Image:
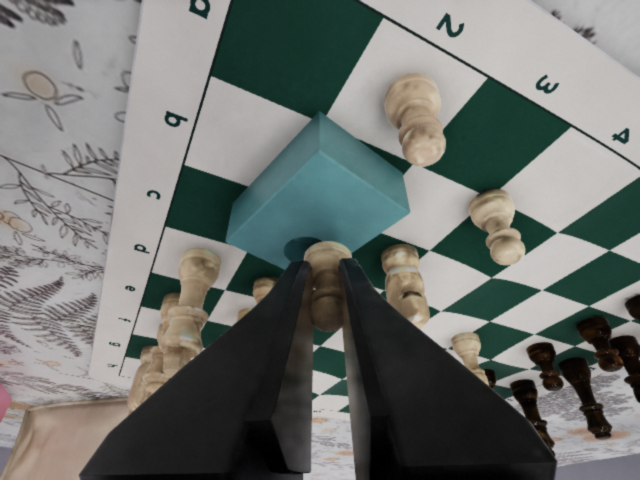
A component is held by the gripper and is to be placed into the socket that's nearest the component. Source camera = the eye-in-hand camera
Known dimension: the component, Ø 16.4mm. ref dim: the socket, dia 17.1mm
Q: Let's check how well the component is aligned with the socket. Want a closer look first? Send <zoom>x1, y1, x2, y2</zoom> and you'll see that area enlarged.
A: <zoom>250, 120, 480, 350</zoom>
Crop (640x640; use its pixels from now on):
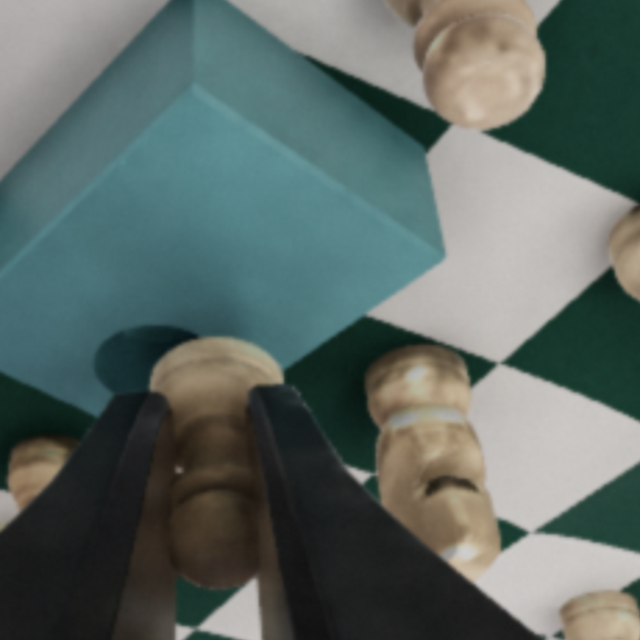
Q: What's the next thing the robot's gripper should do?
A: Tilt the component's rear end 9° to the far side, pivoting on its leading end. Shift the component 8 mm left and 10 mm to the far side. Then push it straight in.
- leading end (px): [216, 385]
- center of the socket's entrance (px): [156, 366]
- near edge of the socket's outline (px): [155, 325]
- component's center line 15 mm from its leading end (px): [218, 478]
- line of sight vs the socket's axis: 52°
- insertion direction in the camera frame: [0.00, -0.77, 0.64]
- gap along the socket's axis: 11 mm
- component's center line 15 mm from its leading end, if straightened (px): [218, 490]
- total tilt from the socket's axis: 9°
